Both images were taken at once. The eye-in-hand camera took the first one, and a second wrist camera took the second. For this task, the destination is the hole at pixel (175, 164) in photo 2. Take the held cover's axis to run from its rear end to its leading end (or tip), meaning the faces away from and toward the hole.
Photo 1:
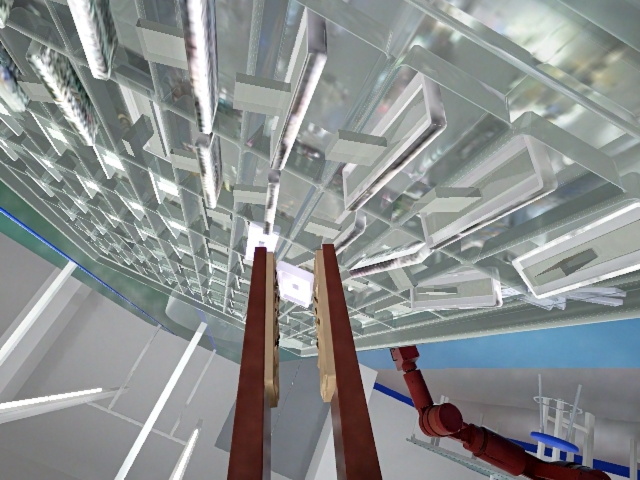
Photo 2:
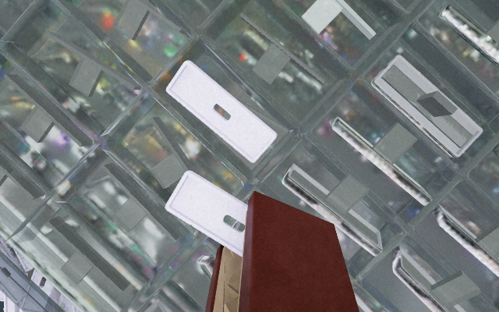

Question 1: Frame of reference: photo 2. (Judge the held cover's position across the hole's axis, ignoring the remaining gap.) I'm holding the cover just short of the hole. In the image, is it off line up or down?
down
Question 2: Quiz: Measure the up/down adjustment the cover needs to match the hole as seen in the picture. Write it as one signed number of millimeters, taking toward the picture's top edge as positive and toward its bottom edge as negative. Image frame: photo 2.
+15 mm
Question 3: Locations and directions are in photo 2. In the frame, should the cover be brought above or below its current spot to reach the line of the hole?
Above
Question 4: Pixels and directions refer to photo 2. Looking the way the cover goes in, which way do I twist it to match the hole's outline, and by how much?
Clockwise, 12°
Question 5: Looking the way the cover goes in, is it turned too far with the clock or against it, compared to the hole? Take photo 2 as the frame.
Against it
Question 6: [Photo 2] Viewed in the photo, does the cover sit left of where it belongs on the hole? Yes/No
No
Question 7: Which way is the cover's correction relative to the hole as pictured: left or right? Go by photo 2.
Left
